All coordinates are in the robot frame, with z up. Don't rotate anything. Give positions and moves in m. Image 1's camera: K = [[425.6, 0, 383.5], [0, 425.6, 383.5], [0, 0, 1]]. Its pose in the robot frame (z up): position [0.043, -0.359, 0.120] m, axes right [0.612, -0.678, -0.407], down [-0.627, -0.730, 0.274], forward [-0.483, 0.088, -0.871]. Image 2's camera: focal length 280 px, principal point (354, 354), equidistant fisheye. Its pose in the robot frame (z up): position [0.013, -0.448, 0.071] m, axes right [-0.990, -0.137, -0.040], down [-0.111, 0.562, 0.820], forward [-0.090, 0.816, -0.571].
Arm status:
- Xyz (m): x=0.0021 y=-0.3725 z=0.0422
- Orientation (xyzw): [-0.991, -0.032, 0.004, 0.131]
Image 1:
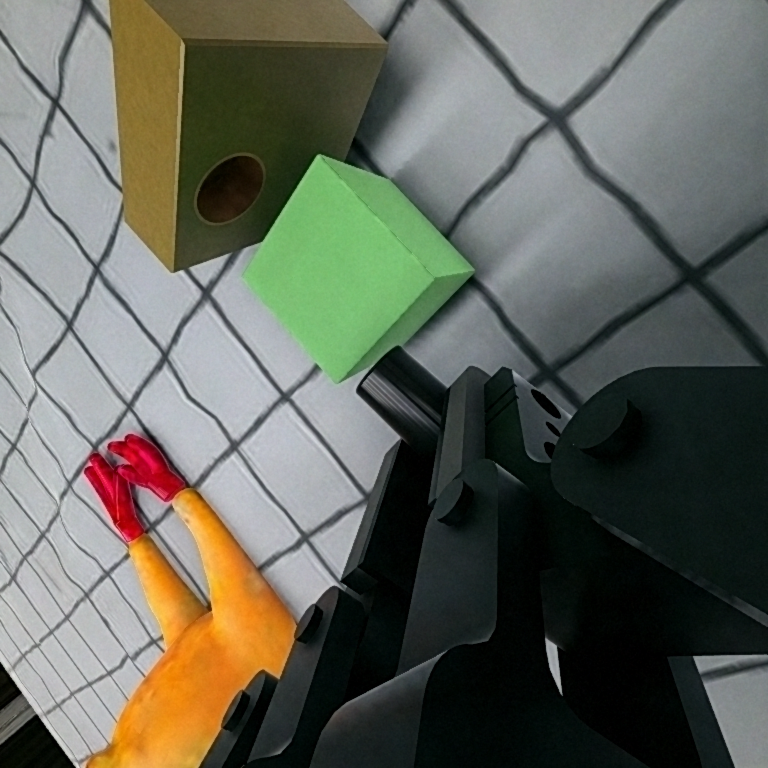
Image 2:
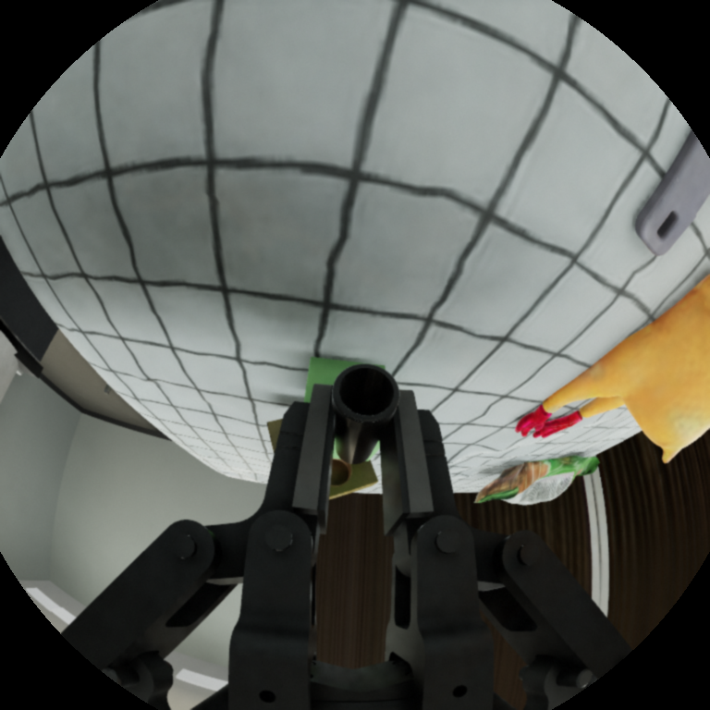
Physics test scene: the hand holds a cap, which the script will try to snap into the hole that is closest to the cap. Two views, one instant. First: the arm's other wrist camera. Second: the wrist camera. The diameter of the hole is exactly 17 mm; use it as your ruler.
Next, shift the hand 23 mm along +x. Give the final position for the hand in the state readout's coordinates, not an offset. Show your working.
Now at x=0.0021 y=-0.3725 z=0.0422
Move by x=0.0230 y=0.0000 z=0.0000
x: 0.0021 + 0.0230 = 0.0251
y: -0.3725 + 0.0000 = -0.3725
z: 0.0422 + 0.0000 = 0.0422
Final answer: x=0.0251 y=-0.3725 z=0.0422
